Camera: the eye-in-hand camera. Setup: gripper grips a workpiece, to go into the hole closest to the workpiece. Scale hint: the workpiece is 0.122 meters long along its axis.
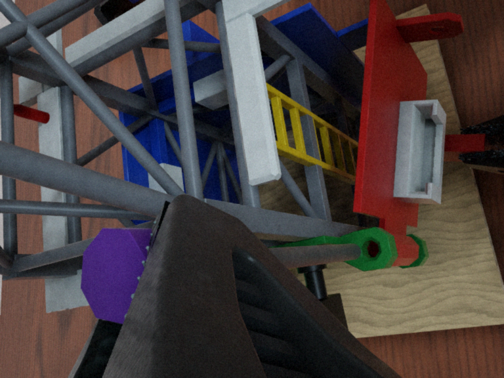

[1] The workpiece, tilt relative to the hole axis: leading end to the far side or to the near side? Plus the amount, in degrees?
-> 0°

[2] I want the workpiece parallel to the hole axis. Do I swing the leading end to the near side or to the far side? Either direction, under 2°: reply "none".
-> none

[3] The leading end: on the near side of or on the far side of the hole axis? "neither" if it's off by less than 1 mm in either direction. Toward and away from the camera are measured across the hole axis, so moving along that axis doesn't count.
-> far side

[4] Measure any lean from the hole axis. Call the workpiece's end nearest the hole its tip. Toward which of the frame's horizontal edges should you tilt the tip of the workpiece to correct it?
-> Toward the bottom edge

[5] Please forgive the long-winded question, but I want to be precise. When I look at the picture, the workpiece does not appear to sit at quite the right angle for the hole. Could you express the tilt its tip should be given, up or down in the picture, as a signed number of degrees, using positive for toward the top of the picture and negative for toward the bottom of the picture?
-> -3°
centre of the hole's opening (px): [369, 249]
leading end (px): [358, 251]
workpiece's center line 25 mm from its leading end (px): [334, 253]
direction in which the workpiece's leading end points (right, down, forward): [0.52, 0.08, 0.85]
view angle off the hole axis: 17°
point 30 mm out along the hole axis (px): [341, 247]
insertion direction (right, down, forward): [0.52, 0.13, 0.85]
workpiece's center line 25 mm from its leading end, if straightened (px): [334, 250]
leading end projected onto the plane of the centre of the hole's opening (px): [360, 251]
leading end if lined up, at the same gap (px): [366, 249]
